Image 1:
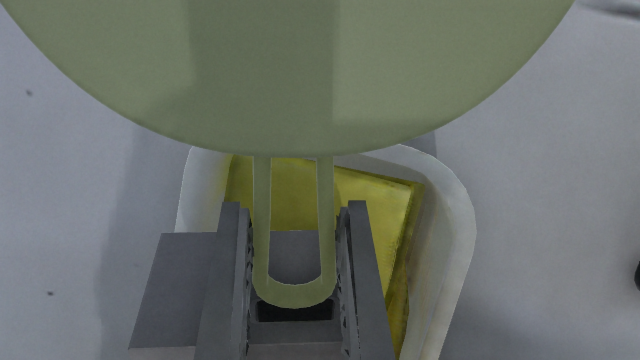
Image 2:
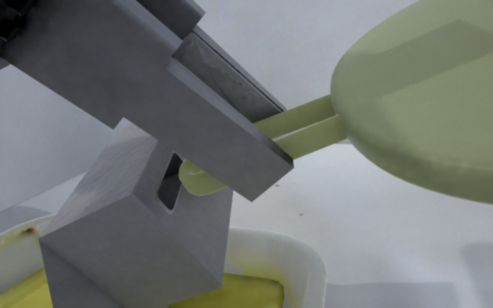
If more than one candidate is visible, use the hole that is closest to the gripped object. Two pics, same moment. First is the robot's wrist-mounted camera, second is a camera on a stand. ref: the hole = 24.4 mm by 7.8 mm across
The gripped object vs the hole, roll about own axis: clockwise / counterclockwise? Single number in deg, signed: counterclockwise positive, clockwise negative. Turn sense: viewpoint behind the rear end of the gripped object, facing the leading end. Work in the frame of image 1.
-1

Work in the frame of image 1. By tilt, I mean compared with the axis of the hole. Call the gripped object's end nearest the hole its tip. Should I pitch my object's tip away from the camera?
Yes.

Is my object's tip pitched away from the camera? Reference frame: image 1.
No.

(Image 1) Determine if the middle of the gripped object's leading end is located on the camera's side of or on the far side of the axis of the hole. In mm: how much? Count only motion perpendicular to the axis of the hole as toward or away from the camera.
0.2 mm to the far side
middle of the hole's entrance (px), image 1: (295, 310)
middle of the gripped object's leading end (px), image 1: (295, 301)
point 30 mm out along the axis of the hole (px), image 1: (295, 241)
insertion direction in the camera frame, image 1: [-0.04, 0.78, 0.63]
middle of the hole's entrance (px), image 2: (173, 179)
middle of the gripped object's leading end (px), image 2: (183, 175)
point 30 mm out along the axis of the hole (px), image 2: (251, 142)
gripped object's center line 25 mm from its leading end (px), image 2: (251, 148)
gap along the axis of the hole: 3.9 mm
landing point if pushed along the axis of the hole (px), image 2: (173, 179)
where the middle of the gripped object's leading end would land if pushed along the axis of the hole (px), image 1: (295, 309)

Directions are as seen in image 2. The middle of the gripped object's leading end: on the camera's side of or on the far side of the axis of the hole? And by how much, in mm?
0.2 mm to the far side
